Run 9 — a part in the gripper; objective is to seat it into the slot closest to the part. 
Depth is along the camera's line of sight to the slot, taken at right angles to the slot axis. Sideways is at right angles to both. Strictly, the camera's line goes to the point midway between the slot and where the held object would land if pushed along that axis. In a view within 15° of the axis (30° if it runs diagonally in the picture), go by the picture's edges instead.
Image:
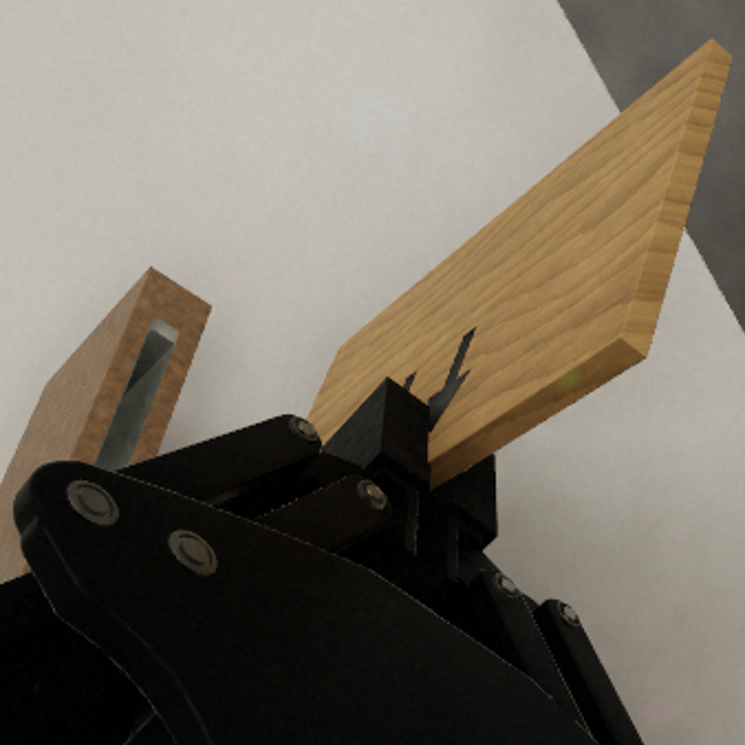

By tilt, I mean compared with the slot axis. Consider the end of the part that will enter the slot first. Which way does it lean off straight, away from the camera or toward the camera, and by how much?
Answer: Away from the camera, 6°

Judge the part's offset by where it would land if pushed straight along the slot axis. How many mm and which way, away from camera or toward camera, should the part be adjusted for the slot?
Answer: 22.7 mm toward the camera.

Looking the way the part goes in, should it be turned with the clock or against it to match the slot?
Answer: Against it

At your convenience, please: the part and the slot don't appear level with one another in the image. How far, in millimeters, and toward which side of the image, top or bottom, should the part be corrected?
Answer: Toward the top, 20.0 mm

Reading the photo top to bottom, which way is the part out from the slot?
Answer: Toward the bottom
